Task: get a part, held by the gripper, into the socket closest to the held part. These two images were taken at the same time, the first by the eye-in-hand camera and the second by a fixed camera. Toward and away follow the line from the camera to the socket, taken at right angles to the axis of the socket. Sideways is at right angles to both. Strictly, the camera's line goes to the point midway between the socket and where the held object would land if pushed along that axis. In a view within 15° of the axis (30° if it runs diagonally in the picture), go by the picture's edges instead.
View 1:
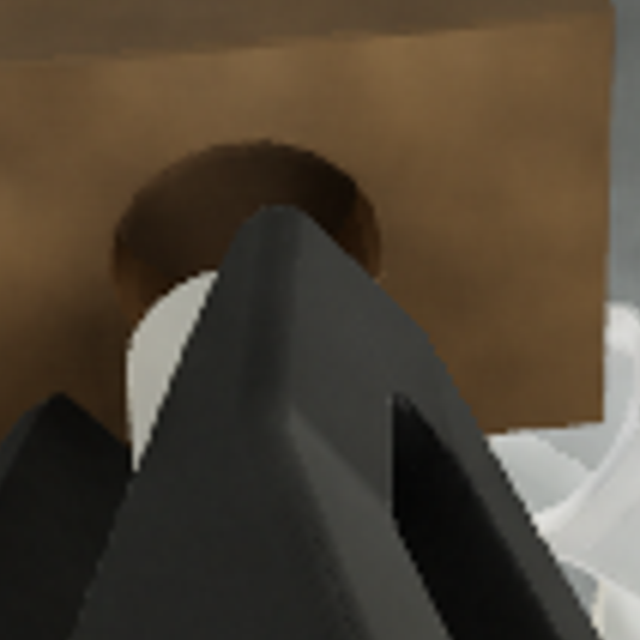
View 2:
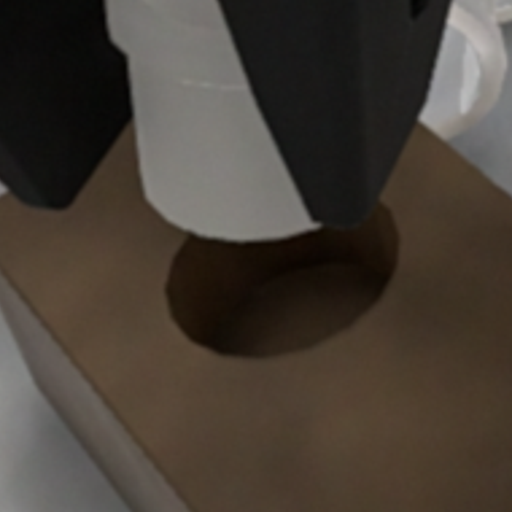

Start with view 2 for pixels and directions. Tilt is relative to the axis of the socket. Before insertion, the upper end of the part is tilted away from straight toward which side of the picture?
Right
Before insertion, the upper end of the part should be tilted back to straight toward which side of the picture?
Left
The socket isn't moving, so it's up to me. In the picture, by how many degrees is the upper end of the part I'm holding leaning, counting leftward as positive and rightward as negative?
-12°
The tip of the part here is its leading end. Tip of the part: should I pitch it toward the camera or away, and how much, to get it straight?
Away, 5°
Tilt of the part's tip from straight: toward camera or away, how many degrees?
Toward, 5°
